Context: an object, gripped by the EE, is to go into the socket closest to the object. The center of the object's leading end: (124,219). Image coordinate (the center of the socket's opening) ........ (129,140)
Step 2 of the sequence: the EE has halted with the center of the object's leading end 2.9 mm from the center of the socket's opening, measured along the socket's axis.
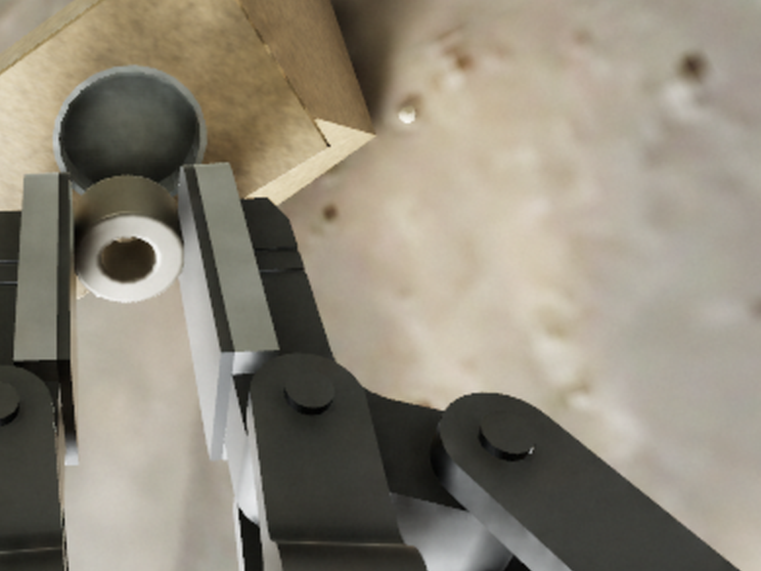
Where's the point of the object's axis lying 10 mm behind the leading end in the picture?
(128,257)
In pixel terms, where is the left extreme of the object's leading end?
(71,224)
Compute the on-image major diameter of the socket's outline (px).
143 px
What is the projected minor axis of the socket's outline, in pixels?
133 px
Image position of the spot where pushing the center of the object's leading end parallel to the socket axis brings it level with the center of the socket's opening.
(123,211)
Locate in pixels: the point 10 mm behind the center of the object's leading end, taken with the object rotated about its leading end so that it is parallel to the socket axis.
(126,247)
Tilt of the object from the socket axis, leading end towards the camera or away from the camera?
Towards
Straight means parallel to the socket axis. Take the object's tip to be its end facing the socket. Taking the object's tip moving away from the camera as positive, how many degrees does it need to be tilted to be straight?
10°
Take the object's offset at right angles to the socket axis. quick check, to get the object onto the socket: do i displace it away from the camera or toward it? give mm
toward the camera, 11.9 mm
